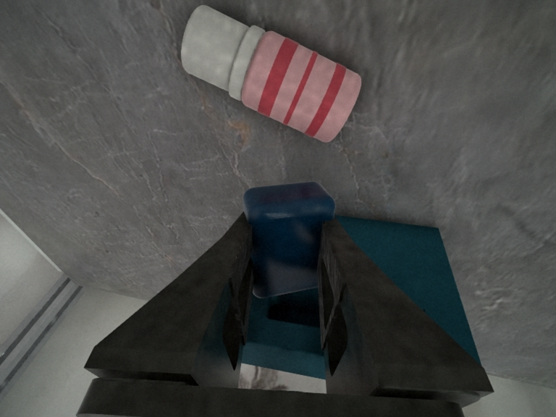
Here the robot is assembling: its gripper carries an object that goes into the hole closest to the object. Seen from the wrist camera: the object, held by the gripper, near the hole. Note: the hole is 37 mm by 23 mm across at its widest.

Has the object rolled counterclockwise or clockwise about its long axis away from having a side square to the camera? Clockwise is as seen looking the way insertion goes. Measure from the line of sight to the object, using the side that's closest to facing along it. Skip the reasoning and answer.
Counterclockwise
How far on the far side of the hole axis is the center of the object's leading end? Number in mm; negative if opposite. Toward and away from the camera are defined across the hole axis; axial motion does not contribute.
2
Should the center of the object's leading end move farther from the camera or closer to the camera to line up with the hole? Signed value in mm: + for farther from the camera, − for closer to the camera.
-2
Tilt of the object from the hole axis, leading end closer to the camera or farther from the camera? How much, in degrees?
14° closer
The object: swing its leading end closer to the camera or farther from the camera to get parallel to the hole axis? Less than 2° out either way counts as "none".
Farther
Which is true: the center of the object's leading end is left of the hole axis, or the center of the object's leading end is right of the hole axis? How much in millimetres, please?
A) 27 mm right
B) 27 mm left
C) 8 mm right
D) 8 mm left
D
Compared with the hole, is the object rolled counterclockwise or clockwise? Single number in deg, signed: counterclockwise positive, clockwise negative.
25
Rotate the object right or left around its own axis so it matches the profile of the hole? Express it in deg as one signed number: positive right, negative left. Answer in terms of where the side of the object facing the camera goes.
-25
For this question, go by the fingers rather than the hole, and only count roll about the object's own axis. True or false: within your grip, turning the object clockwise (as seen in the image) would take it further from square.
False
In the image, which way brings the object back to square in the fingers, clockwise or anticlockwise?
clockwise
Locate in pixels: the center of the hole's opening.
(299, 302)
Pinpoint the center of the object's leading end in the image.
(285, 280)
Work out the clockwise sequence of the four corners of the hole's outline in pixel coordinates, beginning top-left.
(269, 278), (334, 288), (333, 330), (260, 317)
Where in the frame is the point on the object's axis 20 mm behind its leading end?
(286, 248)
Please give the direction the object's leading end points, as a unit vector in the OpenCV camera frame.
[-0.01, 0.86, 0.51]
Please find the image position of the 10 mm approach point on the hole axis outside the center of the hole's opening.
(300, 293)
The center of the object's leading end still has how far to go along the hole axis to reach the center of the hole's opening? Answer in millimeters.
17 mm
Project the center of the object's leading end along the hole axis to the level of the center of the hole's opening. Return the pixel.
(284, 297)
